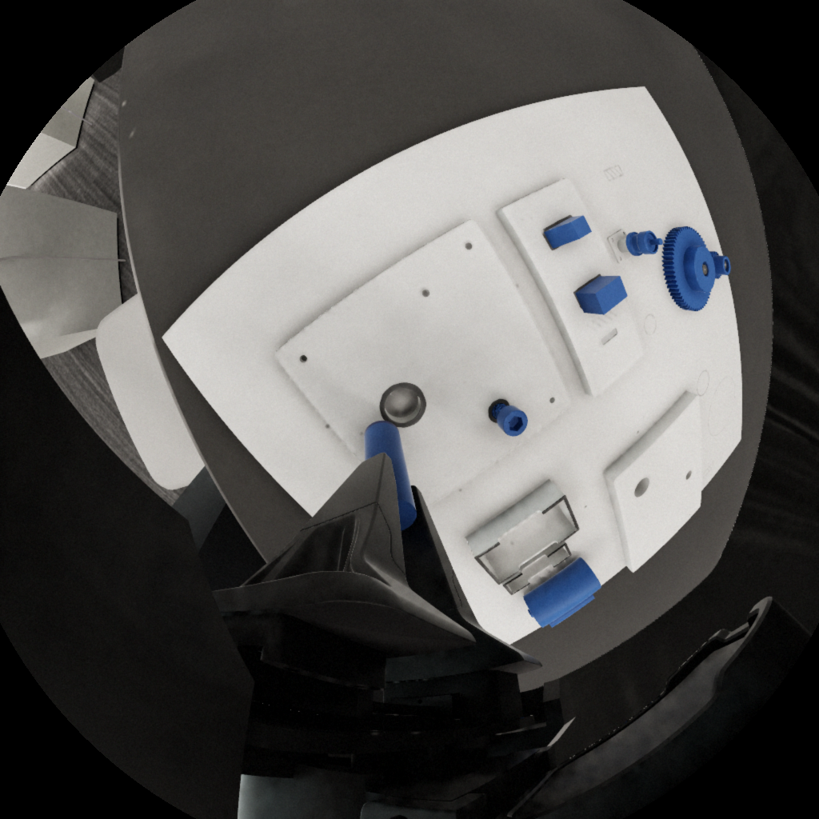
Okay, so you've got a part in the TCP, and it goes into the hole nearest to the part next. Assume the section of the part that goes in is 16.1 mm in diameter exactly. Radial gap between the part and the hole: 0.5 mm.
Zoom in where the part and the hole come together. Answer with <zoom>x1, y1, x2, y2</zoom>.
<zoom>320, 370, 460, 510</zoom>
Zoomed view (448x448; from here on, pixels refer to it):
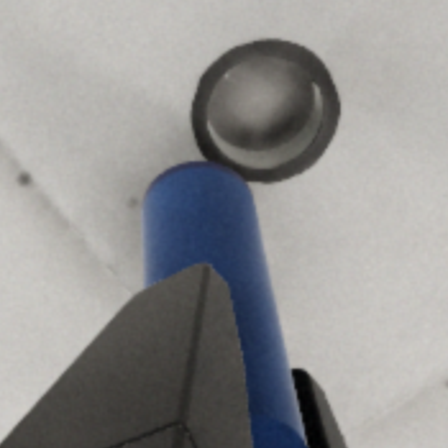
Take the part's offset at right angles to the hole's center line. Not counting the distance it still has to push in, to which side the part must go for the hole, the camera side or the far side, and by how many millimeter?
To the camera side, 7.9 mm.
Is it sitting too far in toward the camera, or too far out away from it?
Too far out away from it
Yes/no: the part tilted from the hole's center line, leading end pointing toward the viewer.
yes
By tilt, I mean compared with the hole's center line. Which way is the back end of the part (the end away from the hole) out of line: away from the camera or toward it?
Away from the camera
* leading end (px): (197, 208)
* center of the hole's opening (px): (265, 113)
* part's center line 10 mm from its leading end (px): (203, 248)
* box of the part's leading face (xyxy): [140, 158, 254, 255]
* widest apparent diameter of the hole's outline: 118 px
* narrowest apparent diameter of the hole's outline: 111 px
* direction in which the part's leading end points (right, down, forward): [-0.14, -0.46, 0.87]
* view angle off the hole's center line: 18.9 deg
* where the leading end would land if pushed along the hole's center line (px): (194, 186)
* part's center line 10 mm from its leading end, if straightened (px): (202, 237)
